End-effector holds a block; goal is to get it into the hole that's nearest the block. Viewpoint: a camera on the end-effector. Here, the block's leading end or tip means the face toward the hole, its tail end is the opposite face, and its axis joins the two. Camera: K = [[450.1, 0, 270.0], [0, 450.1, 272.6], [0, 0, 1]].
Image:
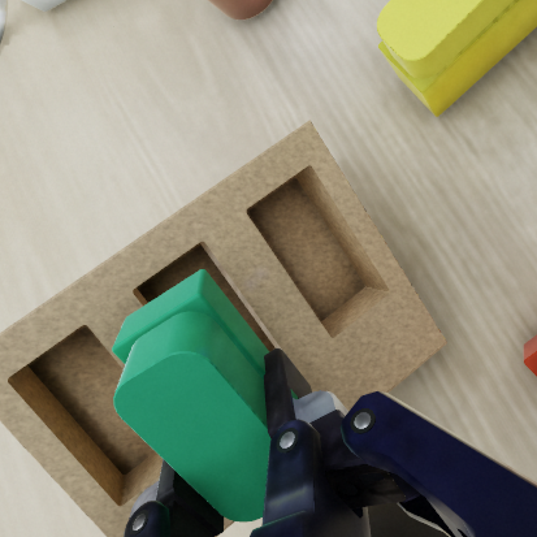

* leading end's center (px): (220, 361)
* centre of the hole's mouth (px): (217, 331)
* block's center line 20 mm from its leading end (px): (219, 399)
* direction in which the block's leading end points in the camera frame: [-0.08, -0.40, 0.91]
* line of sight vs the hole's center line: 14 degrees
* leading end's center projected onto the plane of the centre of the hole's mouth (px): (213, 347)
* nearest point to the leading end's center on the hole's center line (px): (225, 344)
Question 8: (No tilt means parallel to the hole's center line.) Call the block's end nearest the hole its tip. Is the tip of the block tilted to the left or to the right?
The tip is tilted to the right.
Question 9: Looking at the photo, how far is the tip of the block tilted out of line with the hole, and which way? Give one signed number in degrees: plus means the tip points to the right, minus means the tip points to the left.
9°
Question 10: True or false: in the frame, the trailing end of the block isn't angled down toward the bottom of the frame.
False
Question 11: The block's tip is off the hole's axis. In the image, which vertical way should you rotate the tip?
Down
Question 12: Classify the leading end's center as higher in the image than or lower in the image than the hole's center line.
lower
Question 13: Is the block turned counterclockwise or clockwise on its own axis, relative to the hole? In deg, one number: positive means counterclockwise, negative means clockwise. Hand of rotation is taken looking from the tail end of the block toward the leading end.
+1
